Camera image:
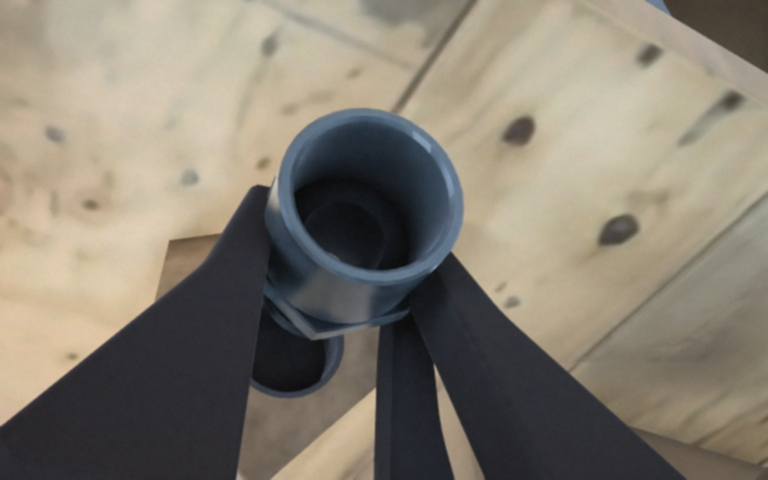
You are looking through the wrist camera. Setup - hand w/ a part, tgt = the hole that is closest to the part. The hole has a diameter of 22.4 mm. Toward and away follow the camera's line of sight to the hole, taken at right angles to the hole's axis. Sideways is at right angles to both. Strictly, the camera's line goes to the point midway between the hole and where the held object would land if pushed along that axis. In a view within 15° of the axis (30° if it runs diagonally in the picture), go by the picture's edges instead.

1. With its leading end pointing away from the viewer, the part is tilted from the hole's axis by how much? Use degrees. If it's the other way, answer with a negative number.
+1
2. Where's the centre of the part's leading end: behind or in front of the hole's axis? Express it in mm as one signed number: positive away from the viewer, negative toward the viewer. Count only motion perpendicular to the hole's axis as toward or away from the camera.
+1.8
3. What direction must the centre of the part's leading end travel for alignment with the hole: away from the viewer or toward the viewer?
Toward
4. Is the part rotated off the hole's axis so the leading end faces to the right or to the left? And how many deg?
Left, 1°
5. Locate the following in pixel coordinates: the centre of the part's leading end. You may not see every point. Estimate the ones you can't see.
(315,284)
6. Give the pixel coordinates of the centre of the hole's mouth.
(287,340)
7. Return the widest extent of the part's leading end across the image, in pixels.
115 px
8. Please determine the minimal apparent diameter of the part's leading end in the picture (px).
107 px
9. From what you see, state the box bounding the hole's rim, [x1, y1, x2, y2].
[234, 290, 338, 391]
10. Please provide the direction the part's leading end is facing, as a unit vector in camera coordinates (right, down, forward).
[-0.26, 0.34, 0.90]
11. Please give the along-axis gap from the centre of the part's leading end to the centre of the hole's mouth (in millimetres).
33.2 mm
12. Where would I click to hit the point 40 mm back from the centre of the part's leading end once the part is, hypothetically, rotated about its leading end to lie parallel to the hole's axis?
(366,191)
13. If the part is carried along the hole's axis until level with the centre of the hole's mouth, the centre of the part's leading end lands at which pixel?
(289,332)
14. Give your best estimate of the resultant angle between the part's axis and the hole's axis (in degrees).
2°
